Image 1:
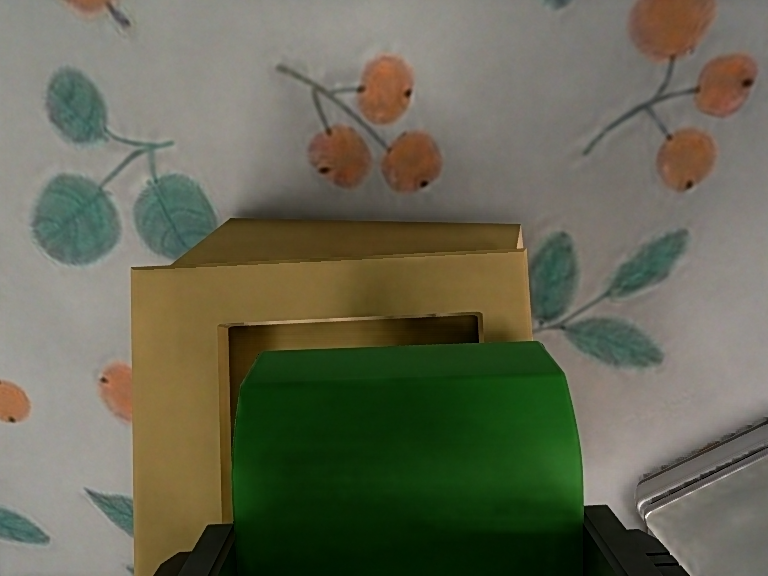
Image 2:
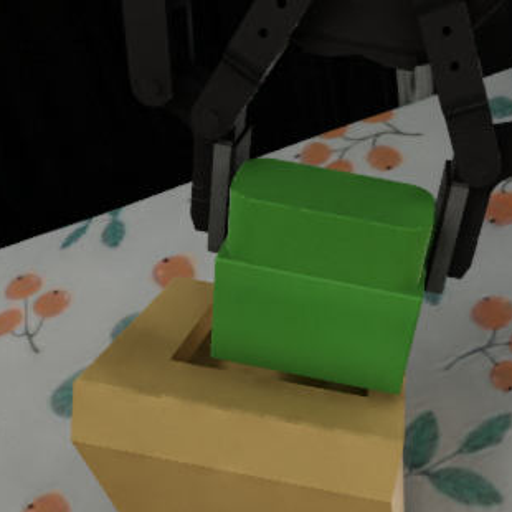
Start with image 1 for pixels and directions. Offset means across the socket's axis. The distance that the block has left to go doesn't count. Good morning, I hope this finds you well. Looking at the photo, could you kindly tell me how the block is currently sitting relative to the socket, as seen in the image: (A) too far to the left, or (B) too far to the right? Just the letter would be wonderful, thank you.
B
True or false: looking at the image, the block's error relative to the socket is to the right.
True
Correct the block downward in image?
No
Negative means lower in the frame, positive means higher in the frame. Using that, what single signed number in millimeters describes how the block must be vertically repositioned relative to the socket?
+4.3 mm
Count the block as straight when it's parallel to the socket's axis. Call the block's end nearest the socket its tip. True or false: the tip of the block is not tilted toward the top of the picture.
False
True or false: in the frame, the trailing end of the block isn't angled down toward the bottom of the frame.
False
